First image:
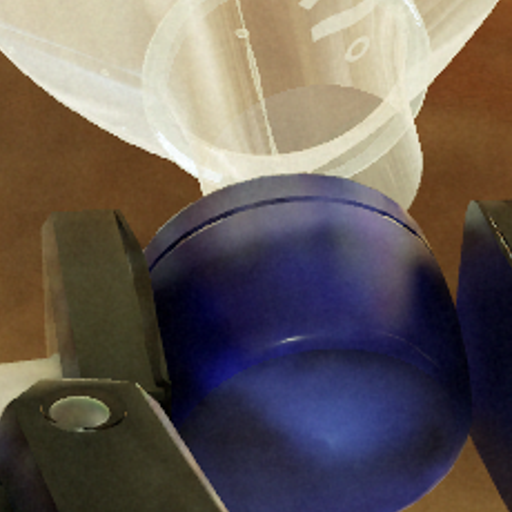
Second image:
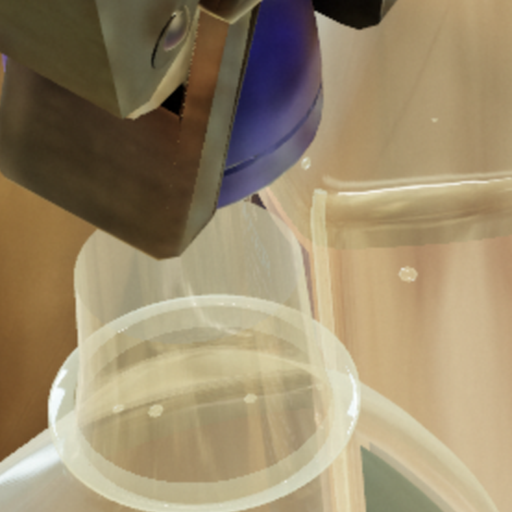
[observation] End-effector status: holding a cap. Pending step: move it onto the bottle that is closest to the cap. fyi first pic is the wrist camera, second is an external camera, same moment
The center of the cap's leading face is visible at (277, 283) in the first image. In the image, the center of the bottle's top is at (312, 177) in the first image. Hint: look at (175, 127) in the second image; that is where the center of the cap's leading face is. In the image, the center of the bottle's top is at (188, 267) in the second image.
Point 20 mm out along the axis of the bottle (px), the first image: (346, 301)
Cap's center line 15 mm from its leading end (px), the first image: (302, 393)

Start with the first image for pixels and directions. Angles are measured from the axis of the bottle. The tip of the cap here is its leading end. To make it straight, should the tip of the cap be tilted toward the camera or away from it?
The tip should be tilted 4° away from the camera.
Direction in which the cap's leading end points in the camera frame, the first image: [-0.02, -0.67, 0.74]

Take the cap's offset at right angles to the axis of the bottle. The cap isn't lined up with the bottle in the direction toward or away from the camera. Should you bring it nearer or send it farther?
Nearer

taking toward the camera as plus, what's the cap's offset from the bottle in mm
-1.8 mm
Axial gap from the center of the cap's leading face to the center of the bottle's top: 13.1 mm
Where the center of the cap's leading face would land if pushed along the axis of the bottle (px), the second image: (186, 226)
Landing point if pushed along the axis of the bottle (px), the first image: (259, 203)

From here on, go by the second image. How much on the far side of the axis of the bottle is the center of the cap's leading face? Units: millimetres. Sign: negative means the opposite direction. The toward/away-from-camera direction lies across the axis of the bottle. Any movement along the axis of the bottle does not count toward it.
+6.2

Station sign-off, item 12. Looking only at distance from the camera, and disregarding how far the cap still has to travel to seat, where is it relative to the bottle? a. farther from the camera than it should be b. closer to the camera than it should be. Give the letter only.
a
